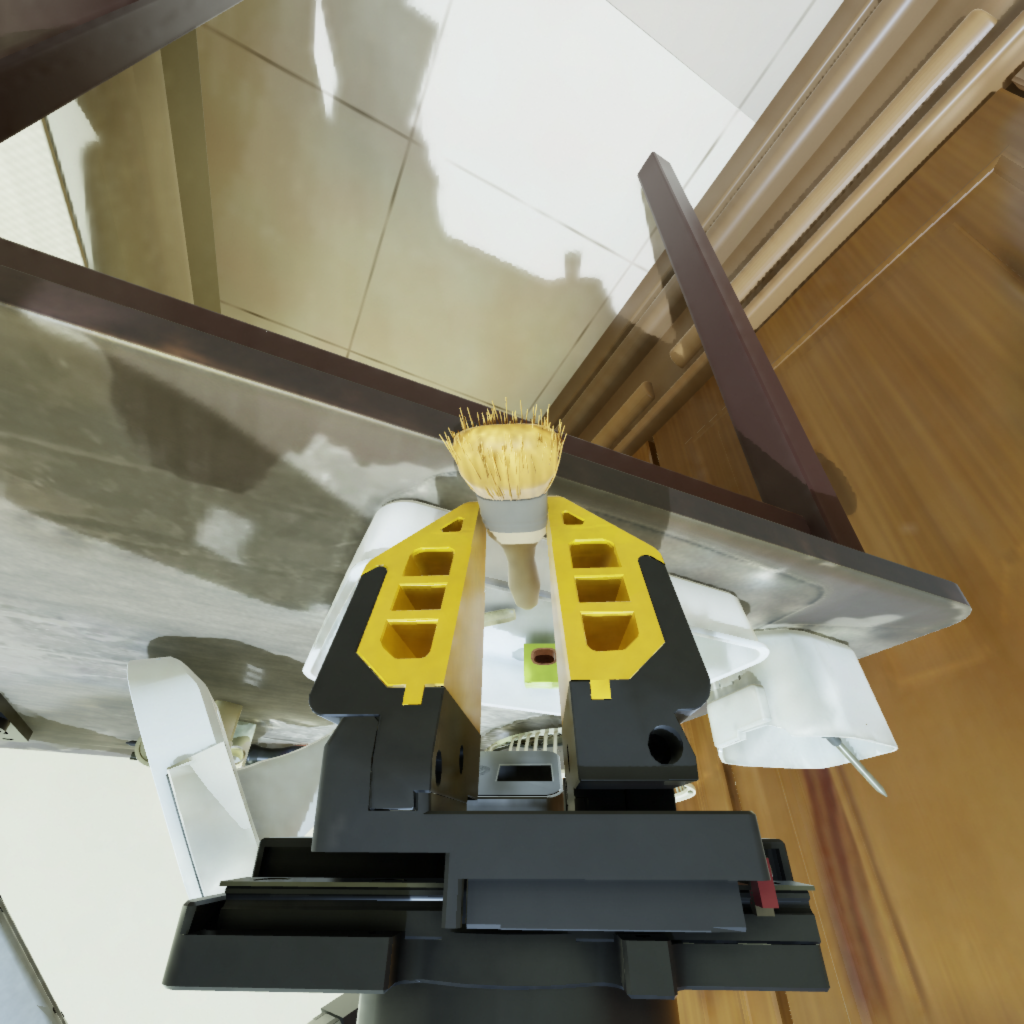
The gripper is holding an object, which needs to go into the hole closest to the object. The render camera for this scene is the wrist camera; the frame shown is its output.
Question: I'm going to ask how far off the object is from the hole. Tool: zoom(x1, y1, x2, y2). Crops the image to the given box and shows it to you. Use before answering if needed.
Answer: zoom(470, 570, 580, 680)
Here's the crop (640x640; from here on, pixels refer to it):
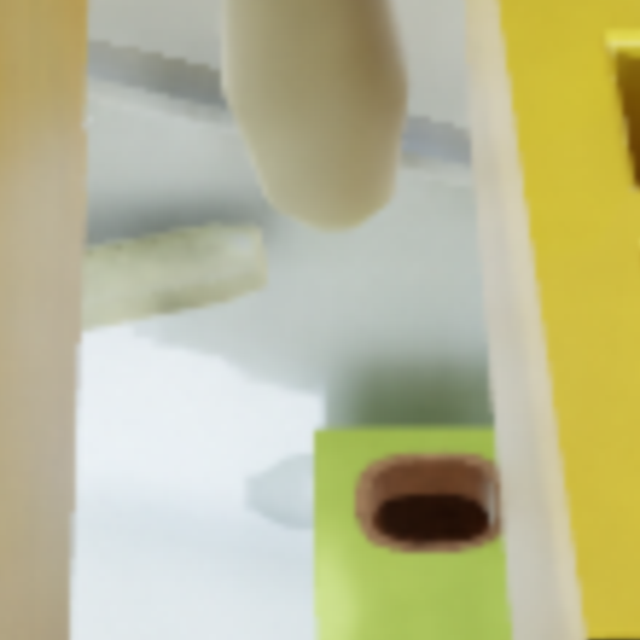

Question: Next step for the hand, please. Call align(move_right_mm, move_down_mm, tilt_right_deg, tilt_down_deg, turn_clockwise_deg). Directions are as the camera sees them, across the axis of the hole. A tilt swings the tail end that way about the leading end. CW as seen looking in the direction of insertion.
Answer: align(8.4, 2.5, 1, 1, 0)

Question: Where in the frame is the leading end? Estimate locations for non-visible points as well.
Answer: (333, 205)

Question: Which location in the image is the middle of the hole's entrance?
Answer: (432, 502)

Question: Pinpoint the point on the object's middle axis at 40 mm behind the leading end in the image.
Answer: (311, 44)

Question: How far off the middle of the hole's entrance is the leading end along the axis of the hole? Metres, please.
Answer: Unclear from nearly end-on: probably 0.1170 to 0.1540 m. A side view would help.

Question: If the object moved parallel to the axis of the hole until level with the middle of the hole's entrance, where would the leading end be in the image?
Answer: (359, 480)

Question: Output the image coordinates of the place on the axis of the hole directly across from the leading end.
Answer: (443, 236)

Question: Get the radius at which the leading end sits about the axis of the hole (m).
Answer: 0.0087 m
